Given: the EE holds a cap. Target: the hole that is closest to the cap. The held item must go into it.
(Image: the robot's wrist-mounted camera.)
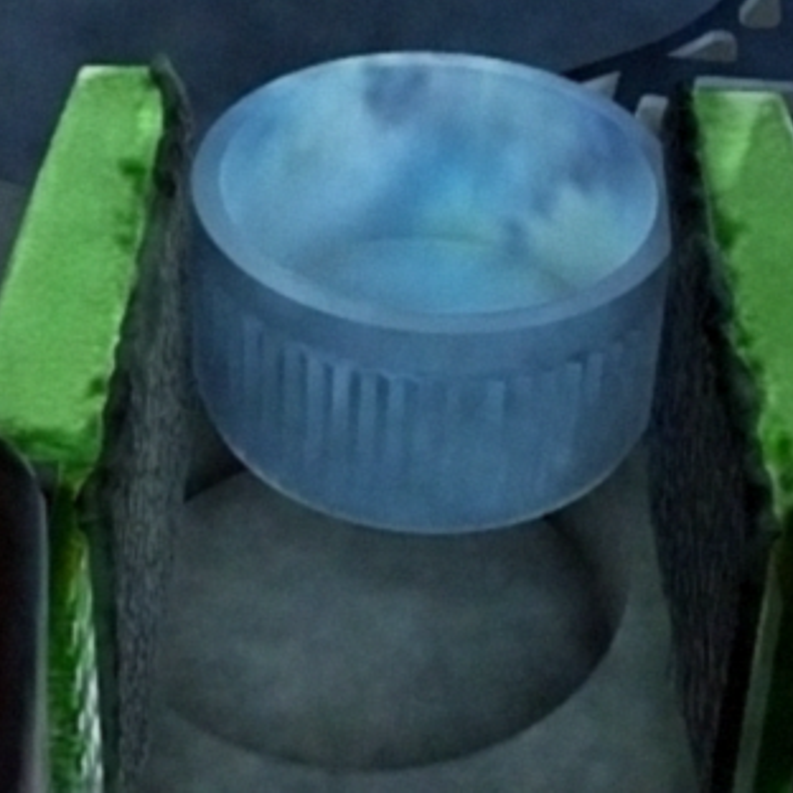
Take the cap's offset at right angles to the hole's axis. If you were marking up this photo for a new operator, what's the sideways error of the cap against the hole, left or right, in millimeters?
Right, 3.4 mm
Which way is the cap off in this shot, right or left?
It's off to the right.
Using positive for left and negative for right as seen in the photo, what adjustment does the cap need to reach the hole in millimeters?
+3.4 mm
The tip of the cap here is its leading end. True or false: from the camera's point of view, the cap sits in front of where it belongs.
False
